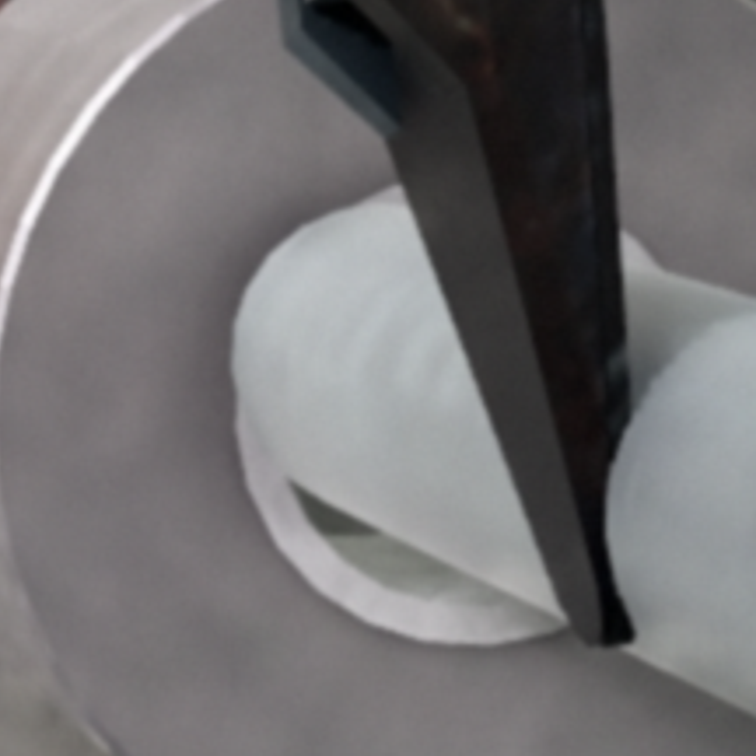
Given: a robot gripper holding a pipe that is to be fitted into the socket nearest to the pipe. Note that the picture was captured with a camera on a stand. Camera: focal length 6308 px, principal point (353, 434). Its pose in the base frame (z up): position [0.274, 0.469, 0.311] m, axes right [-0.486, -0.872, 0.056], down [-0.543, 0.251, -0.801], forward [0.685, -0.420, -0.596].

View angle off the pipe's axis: 15°
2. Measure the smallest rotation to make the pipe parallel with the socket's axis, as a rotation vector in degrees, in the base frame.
[0, 0, -1]
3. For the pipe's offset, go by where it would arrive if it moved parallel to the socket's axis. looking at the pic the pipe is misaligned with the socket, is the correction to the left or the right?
to the right
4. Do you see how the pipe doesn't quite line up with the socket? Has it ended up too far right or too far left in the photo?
It's ended up too far left.
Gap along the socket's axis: 2.2 mm
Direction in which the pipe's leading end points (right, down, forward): [-0.24, -0.10, 0.96]
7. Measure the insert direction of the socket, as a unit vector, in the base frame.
[0.83, -0.24, -0.50]
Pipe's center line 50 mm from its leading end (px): (606, 439)
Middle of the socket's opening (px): (476, 409)
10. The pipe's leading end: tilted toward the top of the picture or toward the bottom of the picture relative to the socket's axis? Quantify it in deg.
0°
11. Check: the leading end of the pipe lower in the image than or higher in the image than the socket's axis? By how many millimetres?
Higher, 3.8 mm
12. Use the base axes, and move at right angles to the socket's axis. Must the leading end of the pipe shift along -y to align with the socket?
Yes
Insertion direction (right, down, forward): [-0.23, -0.11, 0.97]
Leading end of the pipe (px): (391, 358)
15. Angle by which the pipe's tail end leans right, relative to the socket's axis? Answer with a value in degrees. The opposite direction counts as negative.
1
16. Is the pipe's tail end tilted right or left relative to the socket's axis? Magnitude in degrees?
Right, 1°
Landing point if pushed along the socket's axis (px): (383, 354)
